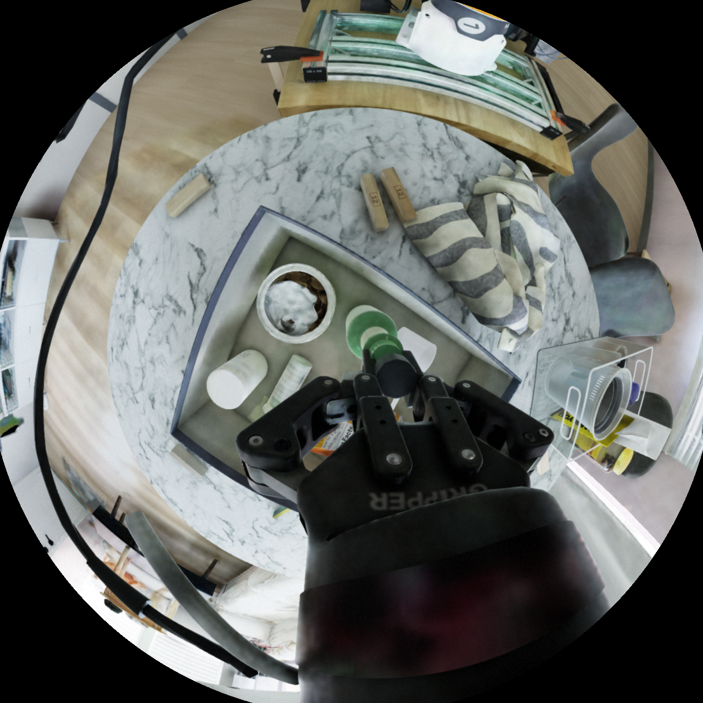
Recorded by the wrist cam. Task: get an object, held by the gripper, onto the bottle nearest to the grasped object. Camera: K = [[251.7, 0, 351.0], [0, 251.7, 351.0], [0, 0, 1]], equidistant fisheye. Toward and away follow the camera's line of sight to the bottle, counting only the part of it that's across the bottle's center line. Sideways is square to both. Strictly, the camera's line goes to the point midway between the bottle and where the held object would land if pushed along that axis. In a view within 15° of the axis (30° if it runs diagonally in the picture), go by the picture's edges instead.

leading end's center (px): (392, 371)
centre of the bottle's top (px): (387, 360)
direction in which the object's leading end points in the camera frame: [-0.01, -0.24, 0.97]
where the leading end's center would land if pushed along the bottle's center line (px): (390, 368)
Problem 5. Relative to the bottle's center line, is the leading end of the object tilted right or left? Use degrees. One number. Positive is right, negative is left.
0.7
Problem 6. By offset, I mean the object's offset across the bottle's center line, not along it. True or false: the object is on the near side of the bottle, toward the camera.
False
